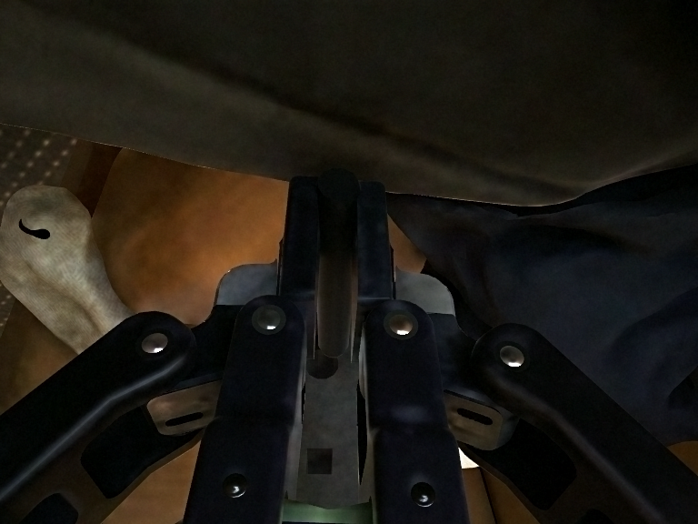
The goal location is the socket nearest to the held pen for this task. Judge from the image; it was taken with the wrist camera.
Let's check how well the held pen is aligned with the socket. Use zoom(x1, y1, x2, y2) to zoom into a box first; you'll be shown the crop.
zoom(270, 220, 430, 380)
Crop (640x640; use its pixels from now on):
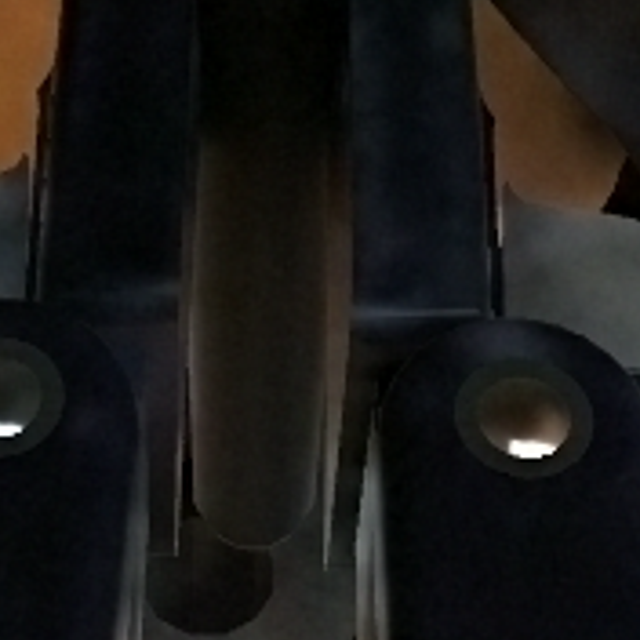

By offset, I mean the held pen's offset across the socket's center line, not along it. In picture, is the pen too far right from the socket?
Yes

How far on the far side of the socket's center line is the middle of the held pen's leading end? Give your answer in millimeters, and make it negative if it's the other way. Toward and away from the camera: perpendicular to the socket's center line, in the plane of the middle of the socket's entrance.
2.5

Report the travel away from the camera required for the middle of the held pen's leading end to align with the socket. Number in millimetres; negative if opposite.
-2.5

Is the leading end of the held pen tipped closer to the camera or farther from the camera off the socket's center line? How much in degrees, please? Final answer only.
7° farther

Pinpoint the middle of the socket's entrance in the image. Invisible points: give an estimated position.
[207, 574]

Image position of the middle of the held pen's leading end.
[253, 504]

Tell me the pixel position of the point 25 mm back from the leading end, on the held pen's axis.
[257, 388]

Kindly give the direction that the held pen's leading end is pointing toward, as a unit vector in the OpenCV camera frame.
[-0.04, 0.51, 0.86]

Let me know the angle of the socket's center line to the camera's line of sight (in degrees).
28

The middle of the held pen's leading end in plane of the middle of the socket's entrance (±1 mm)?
no

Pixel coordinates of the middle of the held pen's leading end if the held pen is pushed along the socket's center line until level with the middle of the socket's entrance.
[251, 551]
